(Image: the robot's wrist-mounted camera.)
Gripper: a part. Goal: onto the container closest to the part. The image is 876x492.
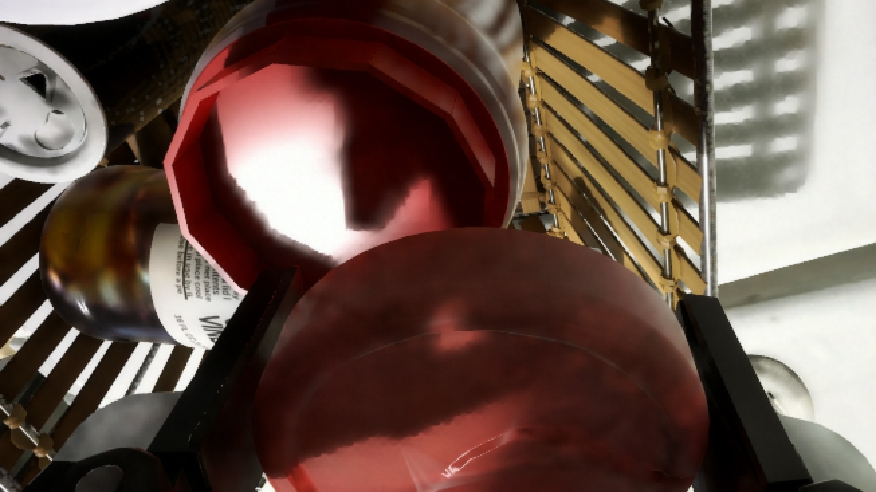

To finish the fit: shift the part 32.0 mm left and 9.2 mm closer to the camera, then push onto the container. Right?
Yes. It's already straight, so go ahead.
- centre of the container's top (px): (333, 212)
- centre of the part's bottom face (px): (485, 391)
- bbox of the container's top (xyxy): [165, 55, 493, 329]
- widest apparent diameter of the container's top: 335 px
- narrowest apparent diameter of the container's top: 261 px
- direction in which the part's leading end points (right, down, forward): [-0.01, -0.54, 0.84]
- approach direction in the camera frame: [0.01, -0.53, 0.85]
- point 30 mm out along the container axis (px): (275, 331)
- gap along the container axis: 25.2 mm
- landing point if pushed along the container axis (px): (491, 288)
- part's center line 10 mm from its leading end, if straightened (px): (481, 446)
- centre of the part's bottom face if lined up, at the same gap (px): (287, 307)
